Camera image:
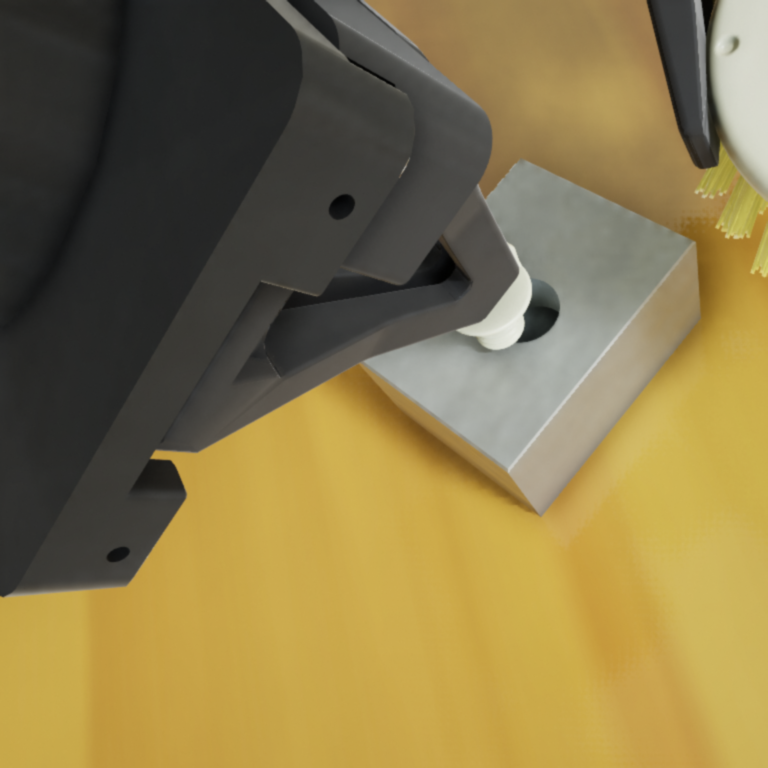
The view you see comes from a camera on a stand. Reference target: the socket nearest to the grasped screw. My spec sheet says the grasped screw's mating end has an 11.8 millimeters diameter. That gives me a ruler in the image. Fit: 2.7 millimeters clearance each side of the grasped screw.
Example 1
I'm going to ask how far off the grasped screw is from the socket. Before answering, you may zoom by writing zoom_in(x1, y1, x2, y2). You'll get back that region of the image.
zoom_in(420, 250, 600, 430)
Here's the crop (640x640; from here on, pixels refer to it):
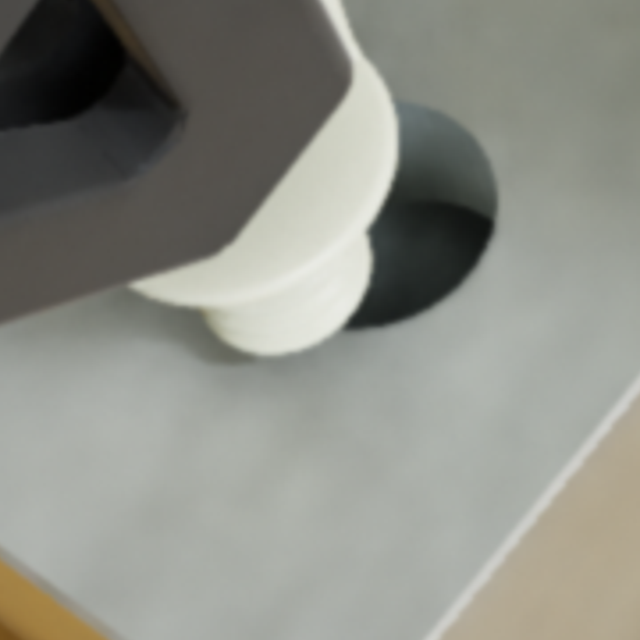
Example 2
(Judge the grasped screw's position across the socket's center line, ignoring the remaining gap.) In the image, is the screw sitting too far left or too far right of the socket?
Left
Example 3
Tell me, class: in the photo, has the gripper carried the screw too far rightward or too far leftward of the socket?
It has carried it too far leftward.
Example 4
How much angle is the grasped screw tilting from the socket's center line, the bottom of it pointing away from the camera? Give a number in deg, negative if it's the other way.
-2
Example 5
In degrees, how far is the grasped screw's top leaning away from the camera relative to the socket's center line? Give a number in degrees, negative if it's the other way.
+2
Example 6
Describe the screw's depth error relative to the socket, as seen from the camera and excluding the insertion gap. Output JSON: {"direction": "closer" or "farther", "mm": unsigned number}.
{"direction": "closer", "mm": 4.3}
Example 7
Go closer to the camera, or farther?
Farther.
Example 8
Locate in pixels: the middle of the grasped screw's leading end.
[287, 283]
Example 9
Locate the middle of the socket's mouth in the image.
[367, 213]
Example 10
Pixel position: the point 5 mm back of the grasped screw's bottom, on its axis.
[269, 244]
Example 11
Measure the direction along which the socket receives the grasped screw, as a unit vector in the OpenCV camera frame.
[0.35, 0.40, 0.85]
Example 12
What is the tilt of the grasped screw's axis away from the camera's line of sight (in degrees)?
33
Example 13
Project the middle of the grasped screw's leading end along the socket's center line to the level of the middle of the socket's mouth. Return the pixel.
[299, 307]
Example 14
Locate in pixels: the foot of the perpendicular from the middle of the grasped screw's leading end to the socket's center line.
[356, 187]
